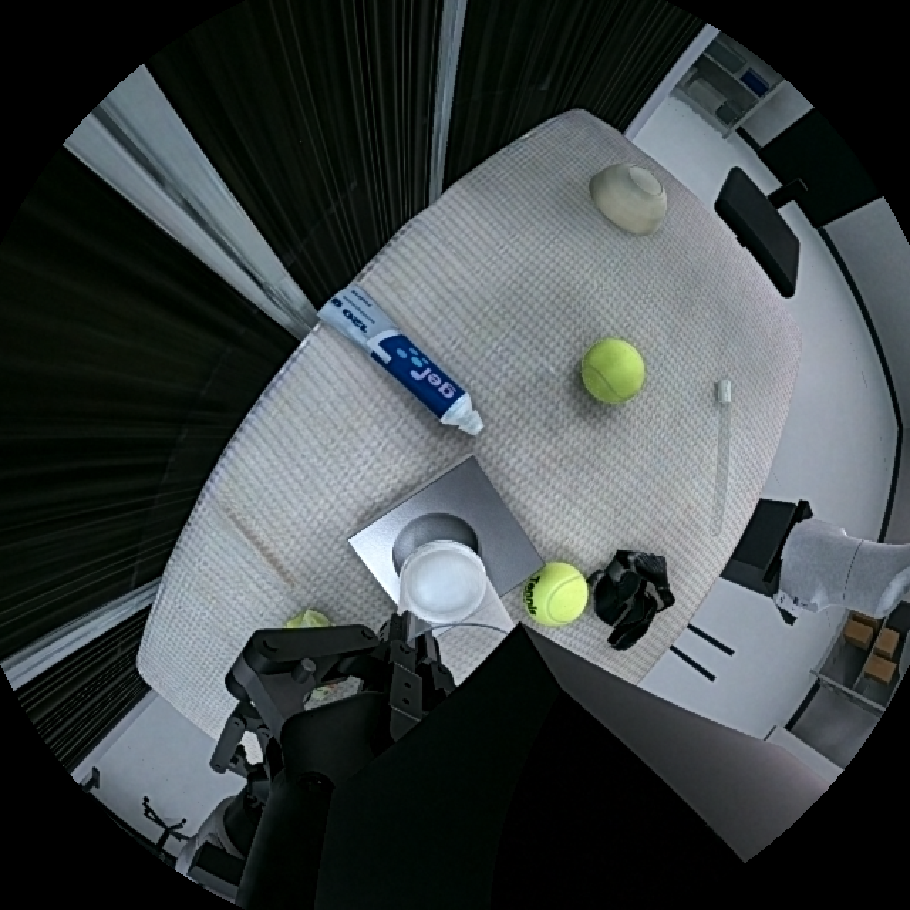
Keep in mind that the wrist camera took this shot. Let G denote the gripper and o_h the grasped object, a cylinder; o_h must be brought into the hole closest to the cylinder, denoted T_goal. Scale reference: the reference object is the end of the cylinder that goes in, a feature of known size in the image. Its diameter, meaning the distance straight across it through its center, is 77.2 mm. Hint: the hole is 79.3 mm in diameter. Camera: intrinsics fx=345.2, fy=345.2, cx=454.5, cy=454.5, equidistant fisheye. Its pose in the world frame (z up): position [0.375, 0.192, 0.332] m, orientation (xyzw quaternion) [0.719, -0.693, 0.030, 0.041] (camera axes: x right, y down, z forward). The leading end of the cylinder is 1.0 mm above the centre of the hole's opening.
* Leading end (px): [442, 580]
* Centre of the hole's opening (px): [437, 556]
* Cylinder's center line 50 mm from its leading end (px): [447, 606]
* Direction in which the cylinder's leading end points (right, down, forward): [-0.10, -0.04, 0.99]
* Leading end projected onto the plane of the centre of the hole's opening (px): [442, 580]
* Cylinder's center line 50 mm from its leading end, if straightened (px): [447, 604]
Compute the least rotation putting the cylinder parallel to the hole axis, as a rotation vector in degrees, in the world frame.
[0, 1, 0]
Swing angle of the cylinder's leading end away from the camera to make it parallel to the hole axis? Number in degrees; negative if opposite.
1
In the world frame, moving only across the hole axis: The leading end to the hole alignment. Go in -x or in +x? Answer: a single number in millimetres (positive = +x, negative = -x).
22.5
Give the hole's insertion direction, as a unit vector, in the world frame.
[0.00, 0.00, -1.00]
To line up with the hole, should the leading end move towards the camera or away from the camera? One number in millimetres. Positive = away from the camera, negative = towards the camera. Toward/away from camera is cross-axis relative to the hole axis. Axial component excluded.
-23.1
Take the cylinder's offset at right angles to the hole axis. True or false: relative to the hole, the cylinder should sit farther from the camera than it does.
False
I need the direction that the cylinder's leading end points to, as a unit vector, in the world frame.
[0.02, 0.00, -1.00]
